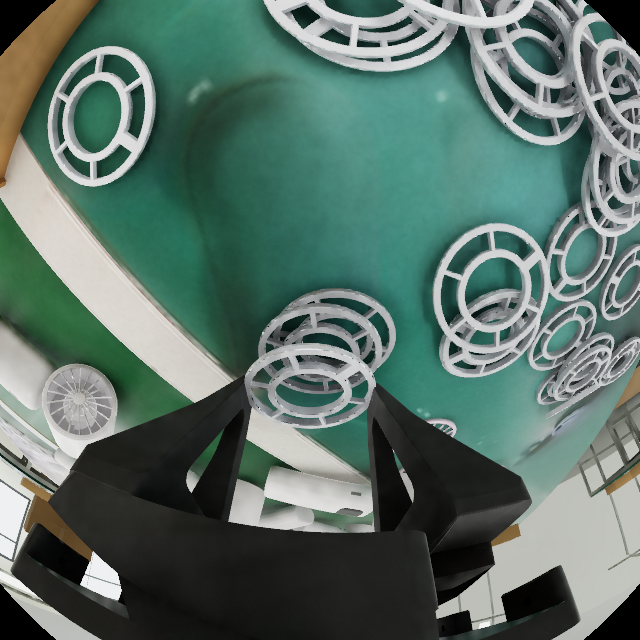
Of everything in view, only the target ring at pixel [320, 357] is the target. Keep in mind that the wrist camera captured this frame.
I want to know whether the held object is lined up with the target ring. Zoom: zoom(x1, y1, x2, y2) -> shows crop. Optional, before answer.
zoom(190, 240, 410, 460)
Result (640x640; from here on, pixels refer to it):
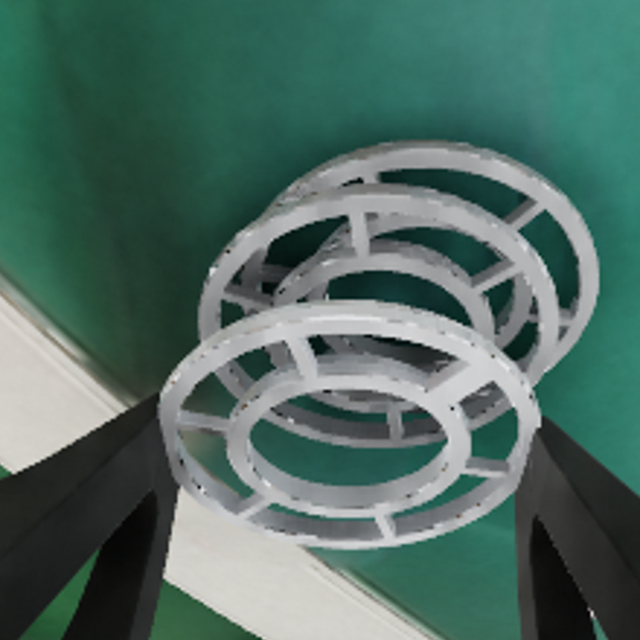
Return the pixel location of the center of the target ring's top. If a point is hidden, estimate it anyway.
[378, 342]
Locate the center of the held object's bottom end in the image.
[348, 429]
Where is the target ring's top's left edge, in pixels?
[197, 336]
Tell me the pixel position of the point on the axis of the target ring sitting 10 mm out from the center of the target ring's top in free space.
[378, 395]
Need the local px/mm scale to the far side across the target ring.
4.8
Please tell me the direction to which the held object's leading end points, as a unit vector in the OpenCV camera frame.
[-0.02, -0.63, 0.78]
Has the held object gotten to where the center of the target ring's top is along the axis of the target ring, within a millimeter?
No
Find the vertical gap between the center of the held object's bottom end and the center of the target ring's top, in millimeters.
12.1
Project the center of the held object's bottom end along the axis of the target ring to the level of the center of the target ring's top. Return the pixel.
[350, 365]
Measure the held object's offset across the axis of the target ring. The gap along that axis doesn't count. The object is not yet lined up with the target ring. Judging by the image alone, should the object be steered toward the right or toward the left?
Toward the right
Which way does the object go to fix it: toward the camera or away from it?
Toward the camera, 5.2 mm.
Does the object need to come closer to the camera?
Yes.
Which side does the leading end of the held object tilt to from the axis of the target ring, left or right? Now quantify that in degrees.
1° left
